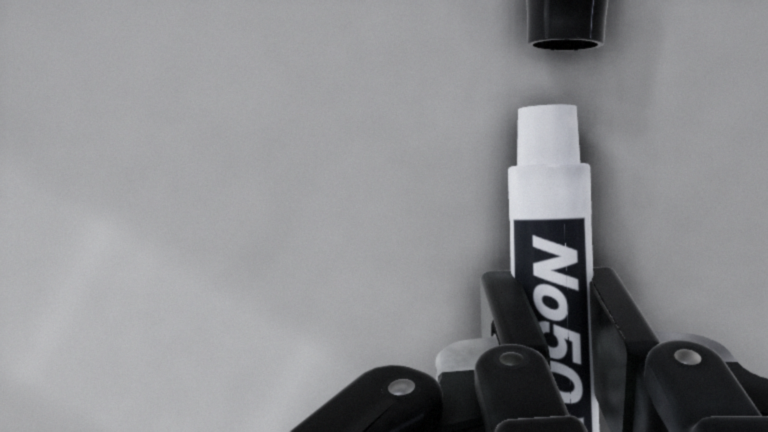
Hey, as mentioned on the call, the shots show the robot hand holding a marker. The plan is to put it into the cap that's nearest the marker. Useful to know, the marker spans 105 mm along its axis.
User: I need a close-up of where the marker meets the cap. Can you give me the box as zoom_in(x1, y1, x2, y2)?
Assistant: zoom_in(340, 20, 690, 370)
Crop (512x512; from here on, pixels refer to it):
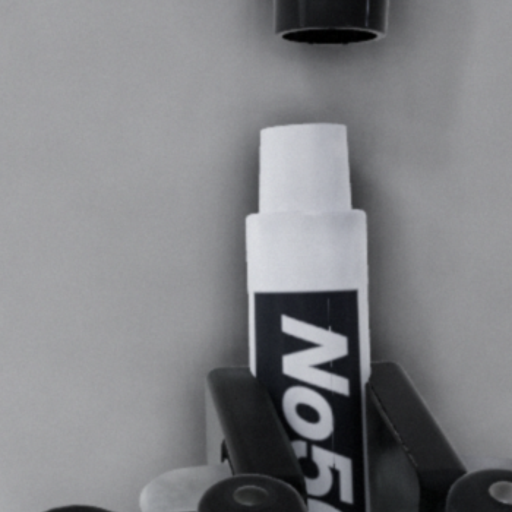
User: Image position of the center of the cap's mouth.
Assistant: (329, 36)
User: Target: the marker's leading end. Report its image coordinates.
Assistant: (302, 128)
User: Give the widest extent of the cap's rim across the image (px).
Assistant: 96
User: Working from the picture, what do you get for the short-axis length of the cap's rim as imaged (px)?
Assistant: 16
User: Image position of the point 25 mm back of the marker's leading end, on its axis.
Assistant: (307, 302)
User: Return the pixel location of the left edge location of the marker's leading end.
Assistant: (260, 131)
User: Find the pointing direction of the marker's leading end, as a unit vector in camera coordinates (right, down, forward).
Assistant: [-0.03, -1.00, -0.02]
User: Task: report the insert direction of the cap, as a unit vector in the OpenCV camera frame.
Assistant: [0.03, -1.00, -0.05]
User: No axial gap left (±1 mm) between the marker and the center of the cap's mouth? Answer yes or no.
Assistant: No
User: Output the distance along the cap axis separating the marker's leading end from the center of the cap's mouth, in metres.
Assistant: 0.0131
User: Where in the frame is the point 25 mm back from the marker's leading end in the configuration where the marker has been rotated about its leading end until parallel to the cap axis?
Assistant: (295, 302)
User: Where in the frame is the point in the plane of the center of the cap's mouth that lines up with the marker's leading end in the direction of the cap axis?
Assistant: (306, 36)
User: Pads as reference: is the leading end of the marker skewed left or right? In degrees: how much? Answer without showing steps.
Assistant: 0 degrees
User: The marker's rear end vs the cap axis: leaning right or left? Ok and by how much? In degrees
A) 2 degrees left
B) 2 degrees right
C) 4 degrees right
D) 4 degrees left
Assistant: C
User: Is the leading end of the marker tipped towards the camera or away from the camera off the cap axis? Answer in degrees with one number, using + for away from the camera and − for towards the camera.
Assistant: +1
